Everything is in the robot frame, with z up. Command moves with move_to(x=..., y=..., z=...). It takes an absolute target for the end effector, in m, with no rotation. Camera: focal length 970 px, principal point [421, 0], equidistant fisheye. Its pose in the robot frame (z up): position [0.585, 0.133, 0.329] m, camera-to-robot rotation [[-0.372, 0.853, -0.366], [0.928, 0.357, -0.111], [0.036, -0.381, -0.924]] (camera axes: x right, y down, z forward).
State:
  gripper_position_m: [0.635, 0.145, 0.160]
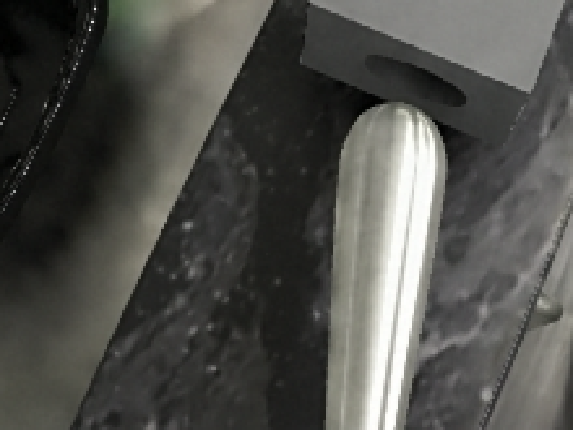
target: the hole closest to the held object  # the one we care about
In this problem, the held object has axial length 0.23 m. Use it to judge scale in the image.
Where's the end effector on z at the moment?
0.160

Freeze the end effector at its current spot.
move_to(x=0.635, y=0.145, z=0.160)
